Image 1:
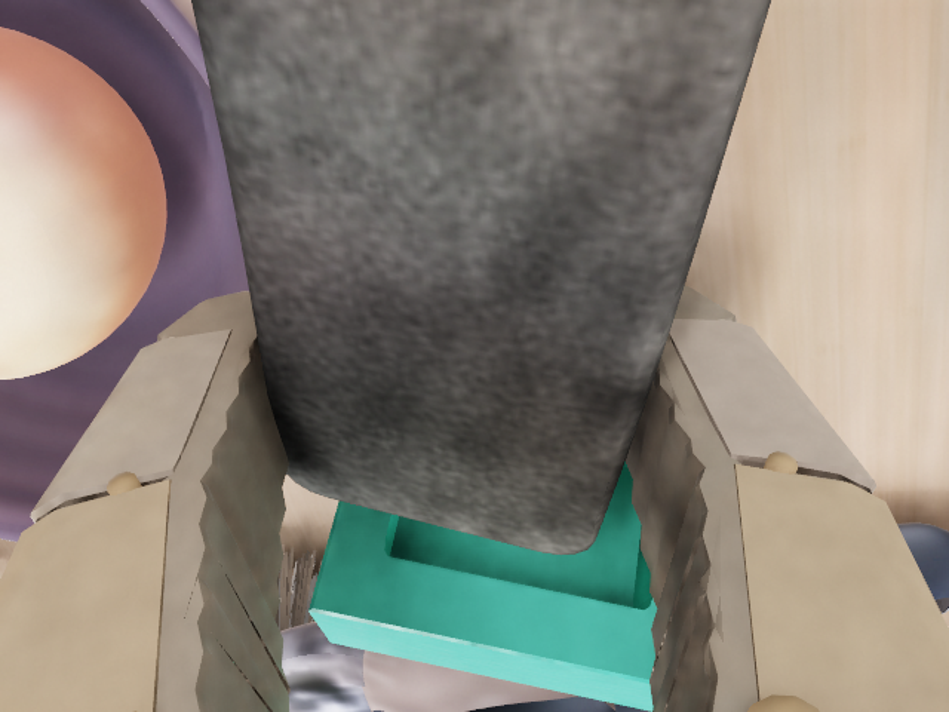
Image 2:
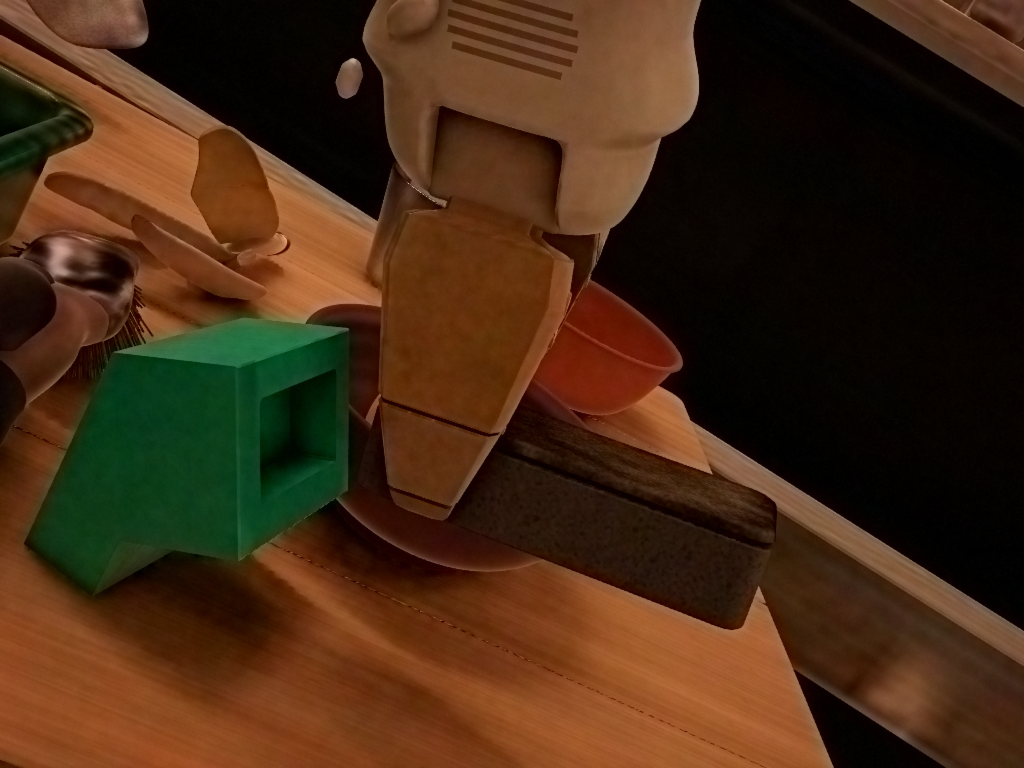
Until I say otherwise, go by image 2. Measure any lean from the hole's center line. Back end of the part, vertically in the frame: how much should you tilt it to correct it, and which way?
13°, up
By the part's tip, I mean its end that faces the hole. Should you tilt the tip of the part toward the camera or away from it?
away
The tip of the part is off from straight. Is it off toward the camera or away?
toward
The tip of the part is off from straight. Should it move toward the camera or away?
away
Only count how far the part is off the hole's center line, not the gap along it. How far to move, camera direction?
13 mm toward the camera.
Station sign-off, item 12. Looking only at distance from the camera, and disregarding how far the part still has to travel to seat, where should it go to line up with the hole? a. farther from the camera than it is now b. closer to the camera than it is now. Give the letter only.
b
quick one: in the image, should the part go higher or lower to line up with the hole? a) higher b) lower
b
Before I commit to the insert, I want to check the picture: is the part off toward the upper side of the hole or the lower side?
It's off toward the upper side in the picture.
